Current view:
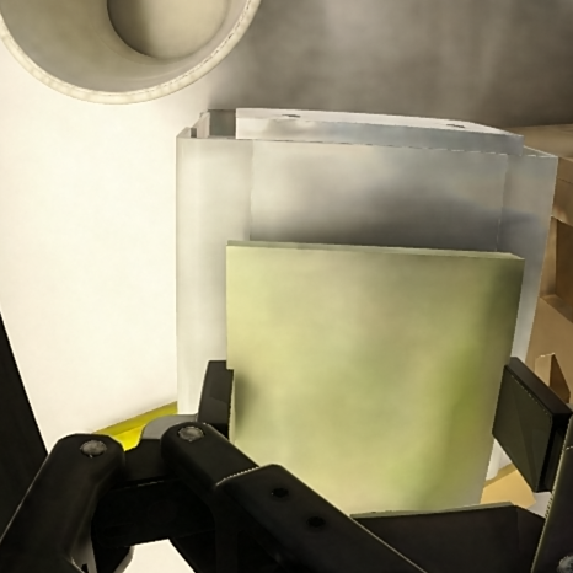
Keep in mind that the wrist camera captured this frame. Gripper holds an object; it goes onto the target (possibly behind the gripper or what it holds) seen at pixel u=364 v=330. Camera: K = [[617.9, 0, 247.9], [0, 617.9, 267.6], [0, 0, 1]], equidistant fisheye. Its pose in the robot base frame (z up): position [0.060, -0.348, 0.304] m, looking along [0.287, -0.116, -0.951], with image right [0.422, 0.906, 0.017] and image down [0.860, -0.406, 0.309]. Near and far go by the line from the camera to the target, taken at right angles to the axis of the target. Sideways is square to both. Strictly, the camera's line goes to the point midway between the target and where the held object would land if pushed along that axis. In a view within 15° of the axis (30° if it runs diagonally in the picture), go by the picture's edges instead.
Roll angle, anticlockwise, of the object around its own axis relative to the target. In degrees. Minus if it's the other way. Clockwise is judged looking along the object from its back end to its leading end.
1
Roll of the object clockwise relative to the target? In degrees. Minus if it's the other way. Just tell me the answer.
-1
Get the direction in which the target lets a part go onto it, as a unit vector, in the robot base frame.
[0.00, 0.00, -1.00]
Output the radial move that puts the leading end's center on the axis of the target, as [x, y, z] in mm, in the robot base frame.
[-7.5, 5.7, 0.0]
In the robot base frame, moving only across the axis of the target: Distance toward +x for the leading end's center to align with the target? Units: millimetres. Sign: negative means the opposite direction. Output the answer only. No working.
-7.5
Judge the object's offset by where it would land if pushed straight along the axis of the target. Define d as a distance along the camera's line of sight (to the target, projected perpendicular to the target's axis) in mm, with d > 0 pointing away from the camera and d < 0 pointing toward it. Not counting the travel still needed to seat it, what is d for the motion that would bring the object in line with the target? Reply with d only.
-7.6
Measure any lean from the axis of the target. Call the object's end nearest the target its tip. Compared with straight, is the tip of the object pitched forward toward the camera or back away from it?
The tip is pitched back away from the camera.
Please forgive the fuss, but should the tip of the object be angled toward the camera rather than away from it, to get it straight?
Yes
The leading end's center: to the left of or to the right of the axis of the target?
left
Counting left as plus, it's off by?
5.7 mm
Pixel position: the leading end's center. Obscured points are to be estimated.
(365, 384)
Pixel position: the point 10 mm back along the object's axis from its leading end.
(371, 402)
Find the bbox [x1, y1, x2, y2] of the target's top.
[228, 117, 512, 493]
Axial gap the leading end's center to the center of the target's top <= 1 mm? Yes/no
no
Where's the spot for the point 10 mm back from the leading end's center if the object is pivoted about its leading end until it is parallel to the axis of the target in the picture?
(372, 402)
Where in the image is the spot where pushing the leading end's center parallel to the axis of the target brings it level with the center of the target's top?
(355, 359)
